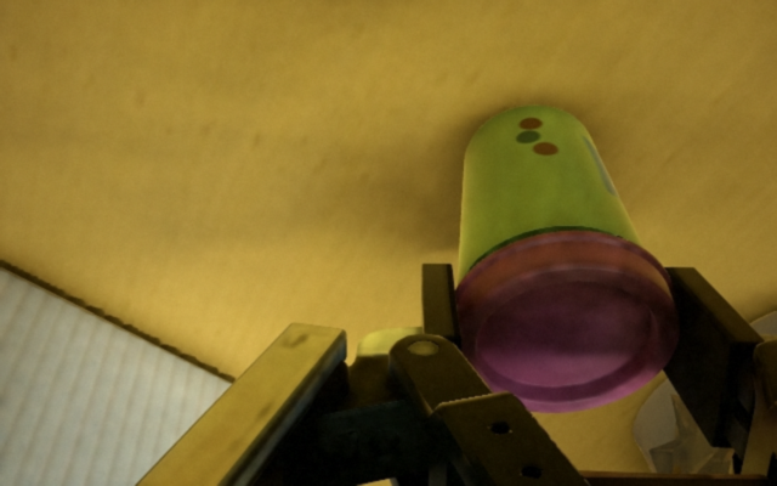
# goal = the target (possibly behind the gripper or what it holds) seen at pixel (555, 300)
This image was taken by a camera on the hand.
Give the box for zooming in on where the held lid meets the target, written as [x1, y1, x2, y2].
[380, 126, 740, 486]
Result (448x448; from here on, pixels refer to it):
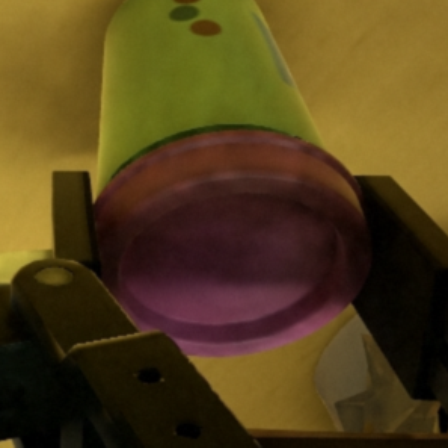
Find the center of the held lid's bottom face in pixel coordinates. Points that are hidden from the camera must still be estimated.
[221, 235]
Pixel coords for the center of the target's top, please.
[217, 216]
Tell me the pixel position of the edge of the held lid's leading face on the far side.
[238, 319]
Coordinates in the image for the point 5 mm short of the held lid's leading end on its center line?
[226, 256]
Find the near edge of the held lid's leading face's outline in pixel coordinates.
[202, 132]
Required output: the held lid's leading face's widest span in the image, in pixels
283 px
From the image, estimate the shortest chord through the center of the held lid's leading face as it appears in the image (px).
189 px
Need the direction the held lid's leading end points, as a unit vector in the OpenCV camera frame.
[0.02, -0.65, 0.76]
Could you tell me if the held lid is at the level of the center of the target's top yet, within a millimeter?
no
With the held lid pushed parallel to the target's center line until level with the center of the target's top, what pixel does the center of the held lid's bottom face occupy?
[216, 209]
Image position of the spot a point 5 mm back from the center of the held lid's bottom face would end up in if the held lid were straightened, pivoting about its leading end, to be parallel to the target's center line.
[226, 256]
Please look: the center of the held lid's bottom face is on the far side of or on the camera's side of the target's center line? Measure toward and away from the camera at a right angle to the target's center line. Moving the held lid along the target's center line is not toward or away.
camera's side
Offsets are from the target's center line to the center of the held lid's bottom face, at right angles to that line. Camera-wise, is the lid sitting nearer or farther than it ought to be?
nearer
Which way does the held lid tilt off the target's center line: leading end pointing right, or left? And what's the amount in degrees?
left, 1°
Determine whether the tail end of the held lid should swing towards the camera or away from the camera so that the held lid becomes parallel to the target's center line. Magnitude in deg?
away, 1°
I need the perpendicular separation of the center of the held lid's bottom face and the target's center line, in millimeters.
1.8 mm
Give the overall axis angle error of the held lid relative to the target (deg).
1°
